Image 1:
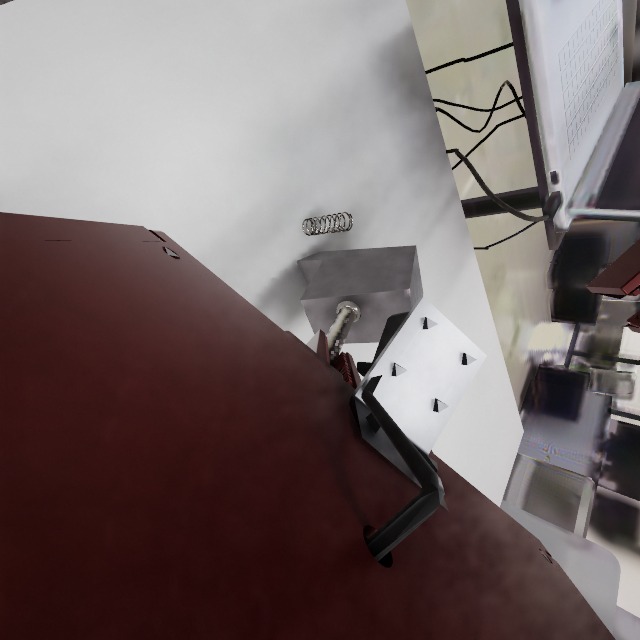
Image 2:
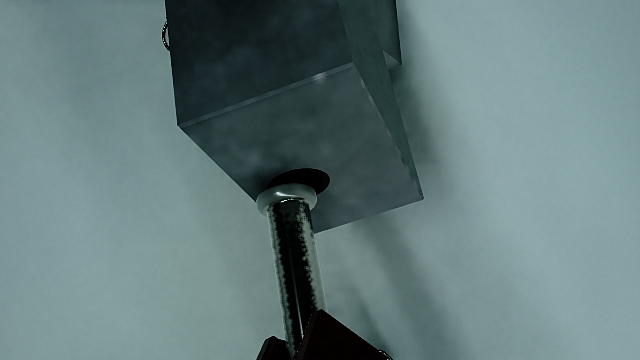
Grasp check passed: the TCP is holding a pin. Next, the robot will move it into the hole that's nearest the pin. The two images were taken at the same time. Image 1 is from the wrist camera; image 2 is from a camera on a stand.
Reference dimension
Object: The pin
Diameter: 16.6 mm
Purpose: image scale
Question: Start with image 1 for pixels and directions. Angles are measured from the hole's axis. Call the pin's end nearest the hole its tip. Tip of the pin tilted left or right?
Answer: Right

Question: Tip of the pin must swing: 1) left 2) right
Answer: 1

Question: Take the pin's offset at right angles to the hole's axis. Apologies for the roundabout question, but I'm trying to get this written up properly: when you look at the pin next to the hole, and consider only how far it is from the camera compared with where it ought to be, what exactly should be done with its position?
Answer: Move it farther from the camera

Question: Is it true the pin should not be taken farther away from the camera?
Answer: No
